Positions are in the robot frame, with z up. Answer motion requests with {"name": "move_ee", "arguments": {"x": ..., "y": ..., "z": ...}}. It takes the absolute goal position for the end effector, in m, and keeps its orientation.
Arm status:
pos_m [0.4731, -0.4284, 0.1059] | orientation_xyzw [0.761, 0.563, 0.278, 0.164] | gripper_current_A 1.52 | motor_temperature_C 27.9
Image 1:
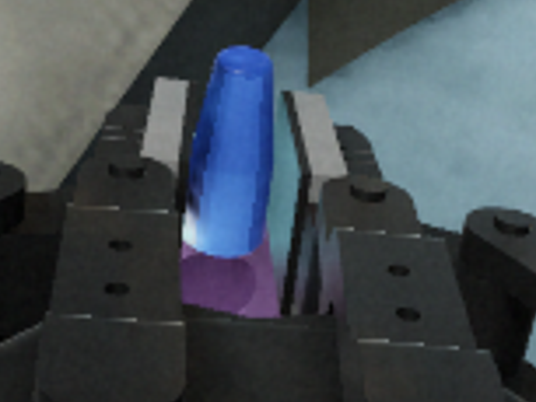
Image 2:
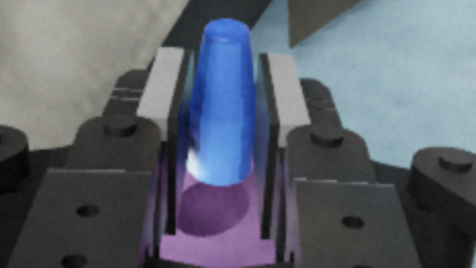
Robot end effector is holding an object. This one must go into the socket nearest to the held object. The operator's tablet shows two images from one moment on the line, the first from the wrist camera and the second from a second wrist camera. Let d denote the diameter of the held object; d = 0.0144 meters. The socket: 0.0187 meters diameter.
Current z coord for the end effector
0.1059 m

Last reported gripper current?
1.52 A
